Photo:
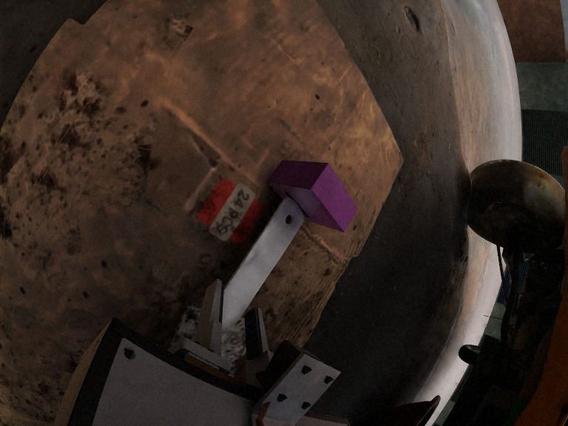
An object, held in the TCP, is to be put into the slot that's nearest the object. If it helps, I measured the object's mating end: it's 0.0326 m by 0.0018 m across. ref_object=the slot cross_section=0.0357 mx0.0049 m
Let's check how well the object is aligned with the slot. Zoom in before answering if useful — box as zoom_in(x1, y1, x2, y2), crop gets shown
zoom_in(170, 110, 380, 320)
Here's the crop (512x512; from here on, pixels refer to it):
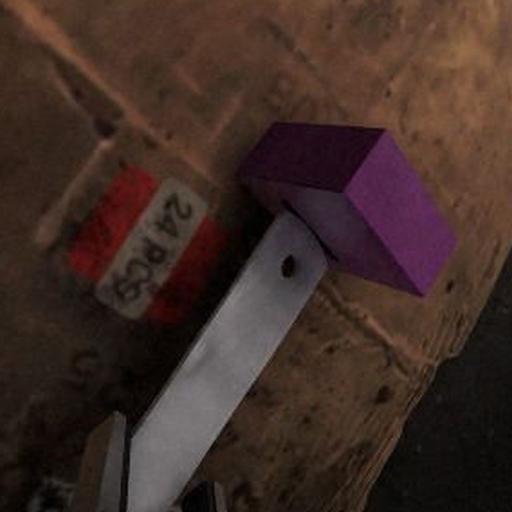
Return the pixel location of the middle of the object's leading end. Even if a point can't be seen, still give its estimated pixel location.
x=311, y=233
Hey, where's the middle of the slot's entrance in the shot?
x=311, y=231
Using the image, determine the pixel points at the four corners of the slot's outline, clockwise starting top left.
x=278, y=199, x=287, y=201, x=341, y=262, x=332, y=259
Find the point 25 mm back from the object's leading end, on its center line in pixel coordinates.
x=272, y=290
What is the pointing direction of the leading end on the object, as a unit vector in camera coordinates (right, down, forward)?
[0.53, -0.78, 0.33]
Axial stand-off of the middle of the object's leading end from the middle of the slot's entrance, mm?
1.0 mm
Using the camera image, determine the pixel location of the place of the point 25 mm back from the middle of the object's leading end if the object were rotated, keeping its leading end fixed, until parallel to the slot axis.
x=270, y=291
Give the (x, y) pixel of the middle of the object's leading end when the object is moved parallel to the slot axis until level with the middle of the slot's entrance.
x=312, y=230
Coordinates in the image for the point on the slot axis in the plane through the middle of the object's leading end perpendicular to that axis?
x=309, y=234
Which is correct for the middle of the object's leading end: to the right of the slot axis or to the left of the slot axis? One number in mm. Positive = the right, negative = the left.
0.3
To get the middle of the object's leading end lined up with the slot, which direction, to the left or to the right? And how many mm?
0.3 mm left
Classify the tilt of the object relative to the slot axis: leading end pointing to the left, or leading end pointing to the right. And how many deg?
1° left
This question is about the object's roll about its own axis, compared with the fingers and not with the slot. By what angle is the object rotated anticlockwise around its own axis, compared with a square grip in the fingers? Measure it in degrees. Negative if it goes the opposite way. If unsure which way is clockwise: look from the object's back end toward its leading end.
-19
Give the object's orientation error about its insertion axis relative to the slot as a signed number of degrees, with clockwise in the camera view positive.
5°
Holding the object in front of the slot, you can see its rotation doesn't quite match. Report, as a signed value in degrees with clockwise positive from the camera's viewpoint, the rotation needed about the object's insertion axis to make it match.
-5 degrees
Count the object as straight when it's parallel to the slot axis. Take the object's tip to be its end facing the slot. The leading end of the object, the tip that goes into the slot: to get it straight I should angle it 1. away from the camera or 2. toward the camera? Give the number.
2
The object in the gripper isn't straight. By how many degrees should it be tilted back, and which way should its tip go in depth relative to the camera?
5°, tip toward the camera
